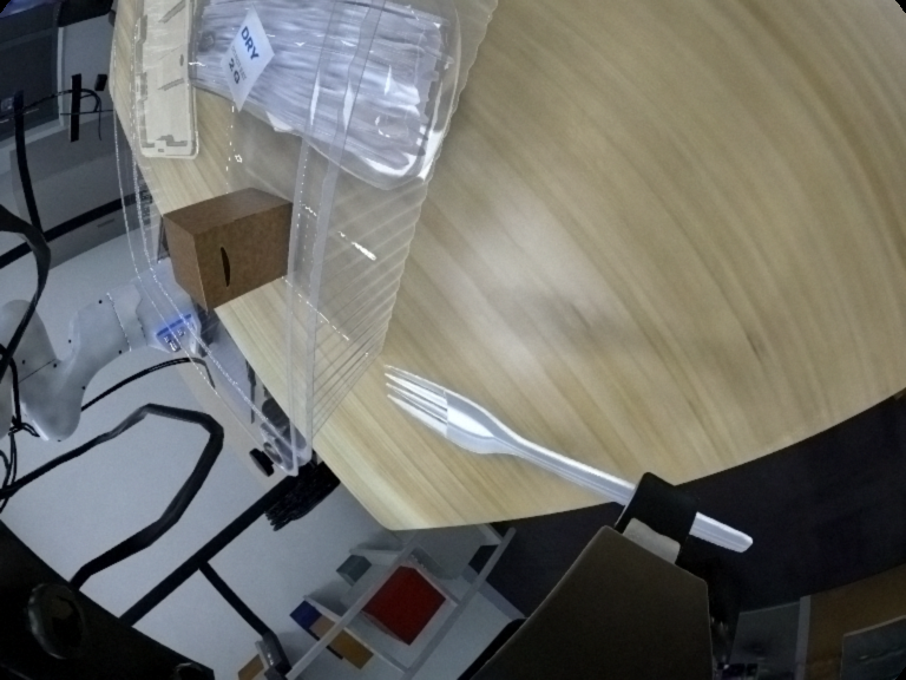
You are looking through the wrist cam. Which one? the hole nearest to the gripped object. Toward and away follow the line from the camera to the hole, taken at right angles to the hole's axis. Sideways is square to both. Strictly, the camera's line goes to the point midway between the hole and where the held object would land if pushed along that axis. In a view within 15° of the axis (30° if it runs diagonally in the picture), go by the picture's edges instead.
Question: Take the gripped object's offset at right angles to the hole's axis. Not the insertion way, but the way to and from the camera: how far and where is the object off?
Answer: 16.4 mm too far from the camera

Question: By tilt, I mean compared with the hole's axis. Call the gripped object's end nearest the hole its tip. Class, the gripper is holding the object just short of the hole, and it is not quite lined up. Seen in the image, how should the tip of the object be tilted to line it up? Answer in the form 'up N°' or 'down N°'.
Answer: up 3.2°

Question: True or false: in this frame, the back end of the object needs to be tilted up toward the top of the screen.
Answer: False

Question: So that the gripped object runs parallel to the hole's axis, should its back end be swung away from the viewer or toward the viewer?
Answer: Away
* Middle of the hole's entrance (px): [226, 266]
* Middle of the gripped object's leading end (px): [385, 379]
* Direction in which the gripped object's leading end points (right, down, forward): [-0.79, -0.31, 0.52]
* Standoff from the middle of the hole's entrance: 126.1 mm
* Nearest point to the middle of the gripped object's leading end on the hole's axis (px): [373, 364]
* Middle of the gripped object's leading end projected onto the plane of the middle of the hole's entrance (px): [240, 282]
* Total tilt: 11.7°
